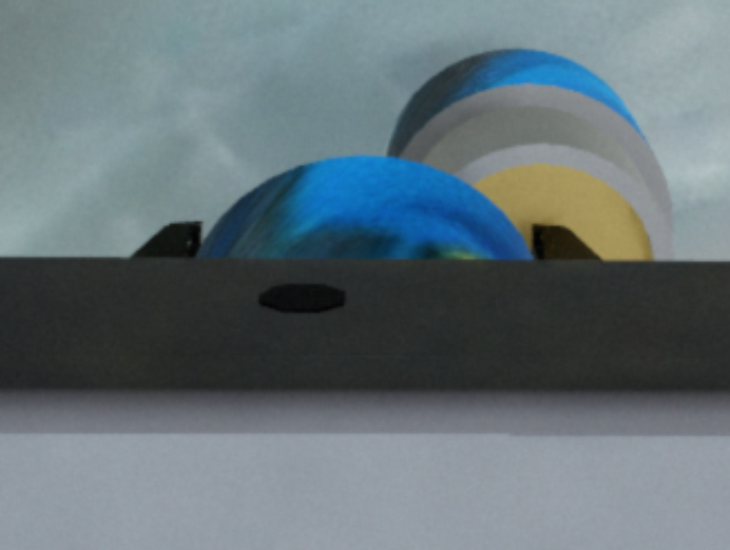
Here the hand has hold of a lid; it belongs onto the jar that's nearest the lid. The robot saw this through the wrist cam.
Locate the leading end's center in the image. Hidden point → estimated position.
(364, 312)
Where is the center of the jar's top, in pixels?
(539, 276)
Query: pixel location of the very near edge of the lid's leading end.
(343, 151)
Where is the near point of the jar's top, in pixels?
(526, 143)
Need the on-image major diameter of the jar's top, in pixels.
274 px
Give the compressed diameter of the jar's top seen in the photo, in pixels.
259 px
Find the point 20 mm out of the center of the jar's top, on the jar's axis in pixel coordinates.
(558, 348)
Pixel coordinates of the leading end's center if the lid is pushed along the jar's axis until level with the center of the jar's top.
(366, 275)
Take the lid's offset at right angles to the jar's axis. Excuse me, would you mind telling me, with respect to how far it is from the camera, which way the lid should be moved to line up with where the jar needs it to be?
Farther from the camera
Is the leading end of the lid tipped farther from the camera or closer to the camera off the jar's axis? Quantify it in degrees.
closer, 12°
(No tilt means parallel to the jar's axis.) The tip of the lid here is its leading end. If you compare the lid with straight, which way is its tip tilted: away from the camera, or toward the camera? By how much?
Toward the camera, 12 degrees
